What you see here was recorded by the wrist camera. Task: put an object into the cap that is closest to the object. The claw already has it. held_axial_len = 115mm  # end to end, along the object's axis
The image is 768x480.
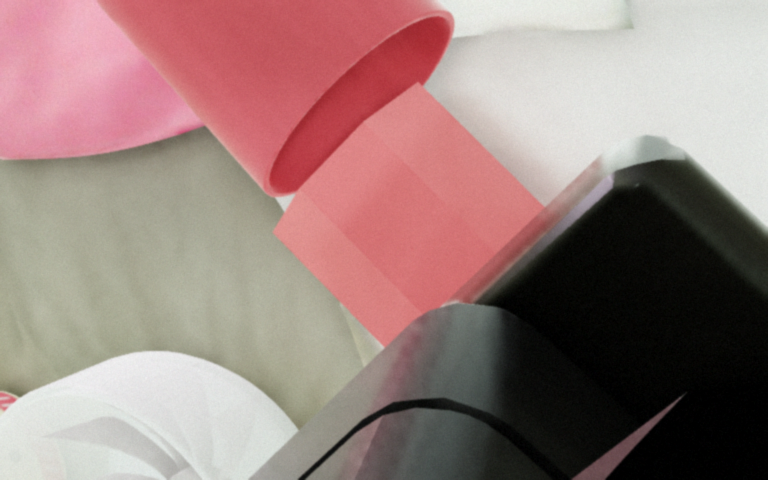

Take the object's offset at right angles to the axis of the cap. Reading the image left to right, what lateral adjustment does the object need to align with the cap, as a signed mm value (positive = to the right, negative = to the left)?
+5.6 mm
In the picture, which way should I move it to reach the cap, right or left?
right
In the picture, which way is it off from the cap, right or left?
left
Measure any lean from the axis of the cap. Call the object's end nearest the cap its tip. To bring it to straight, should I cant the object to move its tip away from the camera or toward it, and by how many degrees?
Tip away from the camera, 4°
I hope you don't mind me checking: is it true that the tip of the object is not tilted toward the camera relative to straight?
No
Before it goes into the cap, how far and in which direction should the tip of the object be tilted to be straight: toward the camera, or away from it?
4° away from the camera
